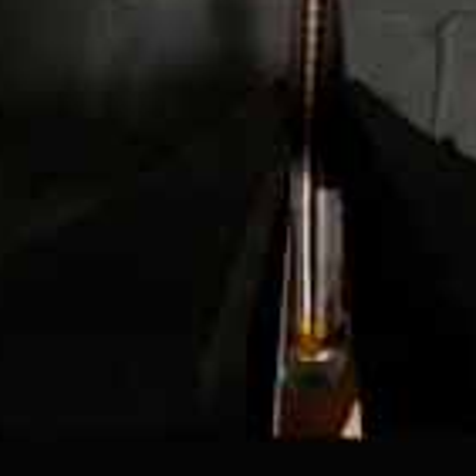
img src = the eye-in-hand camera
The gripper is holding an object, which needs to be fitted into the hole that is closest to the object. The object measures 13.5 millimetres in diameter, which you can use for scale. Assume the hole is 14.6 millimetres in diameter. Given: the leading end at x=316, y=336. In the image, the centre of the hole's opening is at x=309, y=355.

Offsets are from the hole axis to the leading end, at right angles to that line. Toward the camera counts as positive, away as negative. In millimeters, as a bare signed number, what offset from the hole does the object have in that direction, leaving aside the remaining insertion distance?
-2

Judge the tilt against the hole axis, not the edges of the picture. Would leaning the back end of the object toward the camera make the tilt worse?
No

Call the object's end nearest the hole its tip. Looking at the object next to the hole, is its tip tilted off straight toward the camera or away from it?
Its tip is tilted off toward the camera.

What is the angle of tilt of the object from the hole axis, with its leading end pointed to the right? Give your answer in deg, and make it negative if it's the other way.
-1

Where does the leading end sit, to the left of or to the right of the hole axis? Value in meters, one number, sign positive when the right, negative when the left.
0.002

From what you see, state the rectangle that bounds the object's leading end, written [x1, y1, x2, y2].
[284, 309, 348, 365]

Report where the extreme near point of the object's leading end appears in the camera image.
x=317, y=365

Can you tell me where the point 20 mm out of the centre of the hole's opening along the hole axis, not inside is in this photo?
x=307, y=303

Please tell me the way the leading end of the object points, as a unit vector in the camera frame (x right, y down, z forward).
[0.01, 0.83, 0.55]

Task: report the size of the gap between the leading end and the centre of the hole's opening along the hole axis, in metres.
0.005 m

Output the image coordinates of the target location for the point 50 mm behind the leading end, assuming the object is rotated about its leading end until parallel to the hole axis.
x=312, y=175

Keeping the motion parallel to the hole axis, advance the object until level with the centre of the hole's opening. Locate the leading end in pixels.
x=316, y=348
